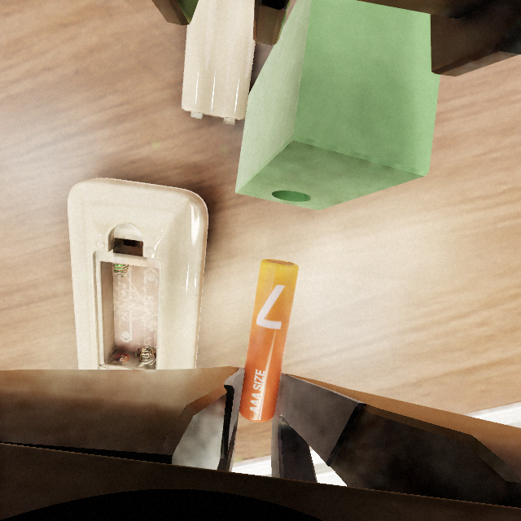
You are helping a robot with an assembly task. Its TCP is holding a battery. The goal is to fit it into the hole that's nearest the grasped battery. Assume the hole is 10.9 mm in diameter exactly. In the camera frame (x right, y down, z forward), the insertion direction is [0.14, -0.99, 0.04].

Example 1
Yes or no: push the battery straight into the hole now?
No. Swing the battery's rear end 10 degrees toward the camera, pivoting on its leading end. Shift the battery 1 mm right and 3 mm away from the camera. Then slide it straight in.
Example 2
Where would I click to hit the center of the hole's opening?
x=291, y=196
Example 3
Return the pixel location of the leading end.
x=280, y=262
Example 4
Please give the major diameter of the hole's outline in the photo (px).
40 px
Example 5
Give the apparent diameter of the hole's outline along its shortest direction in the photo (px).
10 px
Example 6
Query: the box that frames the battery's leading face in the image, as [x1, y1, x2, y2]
[260, 258, 299, 266]
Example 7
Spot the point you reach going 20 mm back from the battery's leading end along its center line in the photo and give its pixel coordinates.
x=268, y=334
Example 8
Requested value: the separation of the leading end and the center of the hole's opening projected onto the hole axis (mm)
18 mm
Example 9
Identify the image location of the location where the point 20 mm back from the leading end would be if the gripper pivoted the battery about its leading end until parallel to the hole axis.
x=269, y=338
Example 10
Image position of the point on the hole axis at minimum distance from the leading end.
x=282, y=262
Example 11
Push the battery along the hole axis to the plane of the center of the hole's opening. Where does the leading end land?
x=289, y=193
